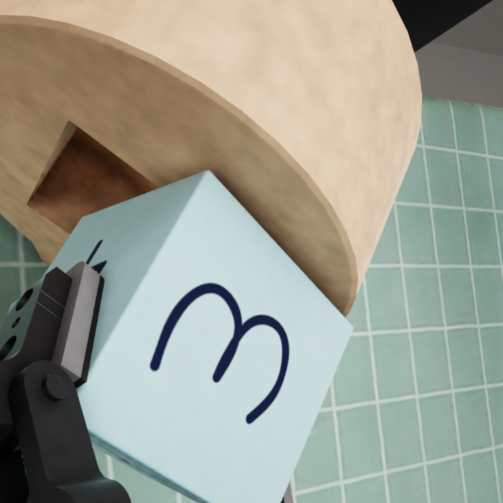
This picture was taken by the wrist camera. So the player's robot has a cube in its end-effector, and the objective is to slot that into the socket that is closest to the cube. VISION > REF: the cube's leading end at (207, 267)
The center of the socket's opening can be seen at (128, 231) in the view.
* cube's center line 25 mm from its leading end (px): (172, 331)
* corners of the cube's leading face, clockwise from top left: (81, 216), (209, 167), (355, 327), (206, 323)
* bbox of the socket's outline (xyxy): [26, 119, 262, 298]
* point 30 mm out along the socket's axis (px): (87, 302)
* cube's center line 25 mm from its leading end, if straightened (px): (174, 332)
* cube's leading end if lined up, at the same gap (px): (124, 238)
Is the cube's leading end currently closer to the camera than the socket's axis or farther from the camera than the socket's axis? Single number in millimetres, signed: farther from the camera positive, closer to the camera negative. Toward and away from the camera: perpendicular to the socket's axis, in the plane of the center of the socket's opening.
-12.6
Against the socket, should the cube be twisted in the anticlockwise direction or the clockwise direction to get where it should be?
anticlockwise
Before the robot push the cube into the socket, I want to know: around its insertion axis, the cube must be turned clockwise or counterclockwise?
Counterclockwise
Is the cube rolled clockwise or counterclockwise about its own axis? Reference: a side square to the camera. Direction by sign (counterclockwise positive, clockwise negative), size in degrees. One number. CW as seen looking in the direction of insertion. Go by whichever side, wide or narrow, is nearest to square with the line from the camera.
-32
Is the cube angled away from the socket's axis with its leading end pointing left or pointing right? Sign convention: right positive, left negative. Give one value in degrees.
+1
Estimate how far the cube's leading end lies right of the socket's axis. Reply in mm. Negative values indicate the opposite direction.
+29.1
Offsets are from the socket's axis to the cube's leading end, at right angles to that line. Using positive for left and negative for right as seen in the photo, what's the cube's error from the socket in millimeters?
-29.1 mm
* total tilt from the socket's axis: 1 degree
